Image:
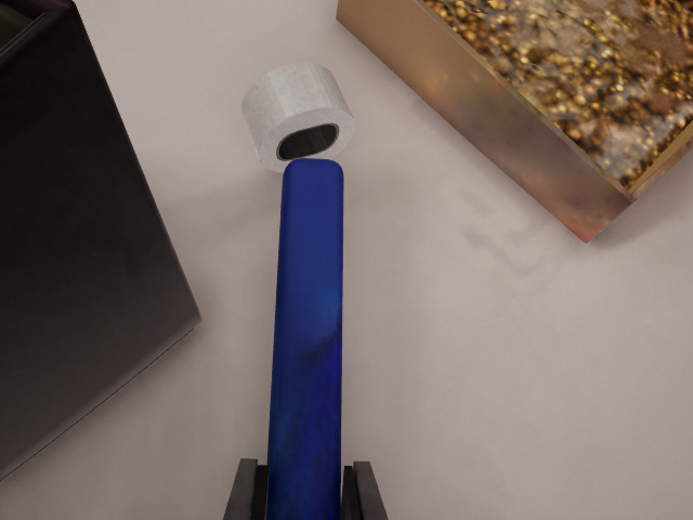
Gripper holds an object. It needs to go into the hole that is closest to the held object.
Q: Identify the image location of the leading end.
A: [313, 162]
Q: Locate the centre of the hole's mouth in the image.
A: [307, 142]
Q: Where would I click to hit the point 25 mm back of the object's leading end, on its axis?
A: [311, 235]
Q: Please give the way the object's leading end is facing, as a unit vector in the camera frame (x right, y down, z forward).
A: [0.01, -0.93, 0.36]
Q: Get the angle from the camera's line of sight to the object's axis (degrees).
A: 59.4
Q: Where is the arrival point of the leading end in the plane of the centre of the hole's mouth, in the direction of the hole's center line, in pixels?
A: [303, 138]
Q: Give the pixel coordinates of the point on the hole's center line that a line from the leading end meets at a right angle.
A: [317, 166]
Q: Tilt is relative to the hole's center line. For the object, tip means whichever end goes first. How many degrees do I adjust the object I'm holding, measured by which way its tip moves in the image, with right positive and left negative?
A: -21.6°
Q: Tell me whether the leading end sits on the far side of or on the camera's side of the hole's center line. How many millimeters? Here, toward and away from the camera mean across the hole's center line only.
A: 3 mm to the camera's side
